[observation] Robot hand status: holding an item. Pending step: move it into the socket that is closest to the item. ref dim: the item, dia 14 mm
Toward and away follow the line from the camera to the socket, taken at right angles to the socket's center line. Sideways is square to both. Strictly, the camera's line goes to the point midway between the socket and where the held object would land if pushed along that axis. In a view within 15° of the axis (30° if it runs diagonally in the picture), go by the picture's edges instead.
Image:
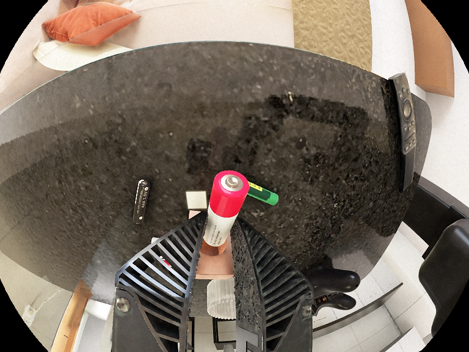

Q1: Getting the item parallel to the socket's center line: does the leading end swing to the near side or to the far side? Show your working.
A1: If it were straight, the item would be seen about 21° from end-on
It's seen about 26° from end-on
Its rear end leans 26 - 21 = 5° to the far side, so its leading end points to the near side
Answer: far side
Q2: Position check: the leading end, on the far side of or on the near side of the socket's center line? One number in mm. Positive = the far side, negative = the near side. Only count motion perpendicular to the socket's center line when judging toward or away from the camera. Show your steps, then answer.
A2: Leading end at [214, 236], socket at [211, 241]
Gap along the axis ≈ 4.3 mm
Pushed straight in, it lands at [213, 238]
Its miss has a component of 3.5 px to the far side
Scale that way ≈ 1.48 px/mm
Offset = 3.5 / 1.48 = 2.4 mm
Answer: 2.4
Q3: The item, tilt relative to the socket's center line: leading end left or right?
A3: right
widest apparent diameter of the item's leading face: 23 px
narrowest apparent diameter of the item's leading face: 20 px
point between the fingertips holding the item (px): [221, 209]
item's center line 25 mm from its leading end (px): [221, 215]
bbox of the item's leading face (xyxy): [203, 226, 226, 246]
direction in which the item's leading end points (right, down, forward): [-0.22, 0.69, 0.69]
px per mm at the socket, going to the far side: 1.5
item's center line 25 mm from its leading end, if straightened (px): [222, 219]
